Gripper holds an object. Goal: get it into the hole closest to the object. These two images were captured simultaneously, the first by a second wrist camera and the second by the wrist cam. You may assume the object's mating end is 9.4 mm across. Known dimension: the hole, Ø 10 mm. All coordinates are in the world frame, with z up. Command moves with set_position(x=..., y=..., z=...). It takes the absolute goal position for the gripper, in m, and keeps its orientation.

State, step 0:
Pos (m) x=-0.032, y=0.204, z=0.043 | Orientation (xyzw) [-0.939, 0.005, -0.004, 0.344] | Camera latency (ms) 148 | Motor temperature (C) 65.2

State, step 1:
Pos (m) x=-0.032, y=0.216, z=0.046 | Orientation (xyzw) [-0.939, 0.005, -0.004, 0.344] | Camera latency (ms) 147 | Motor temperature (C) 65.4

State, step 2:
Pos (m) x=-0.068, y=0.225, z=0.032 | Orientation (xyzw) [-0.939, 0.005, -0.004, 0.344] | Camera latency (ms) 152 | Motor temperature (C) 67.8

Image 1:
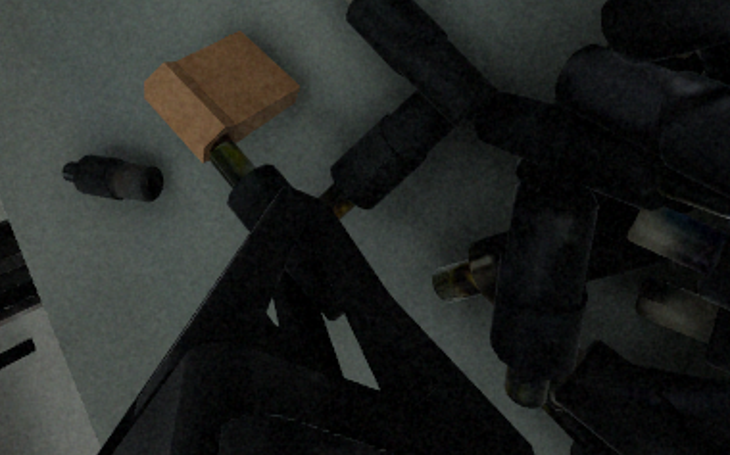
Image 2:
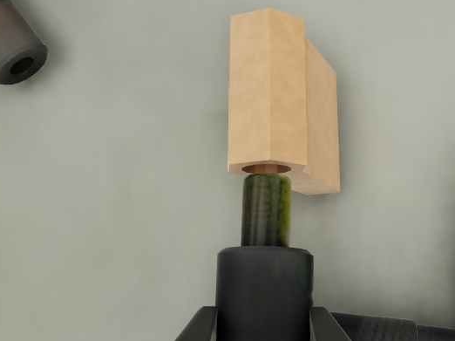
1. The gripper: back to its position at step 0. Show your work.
Now at x=-0.068, y=0.225, z=0.032
Move by x=0.036, y=-0.021, z=0.011
x: -0.068 + 0.036 = -0.032
y: 0.225 - 0.021 = 0.204
z: 0.032 + 0.011 = 0.043
Answer: set_position(x=-0.032, y=0.204, z=0.043)
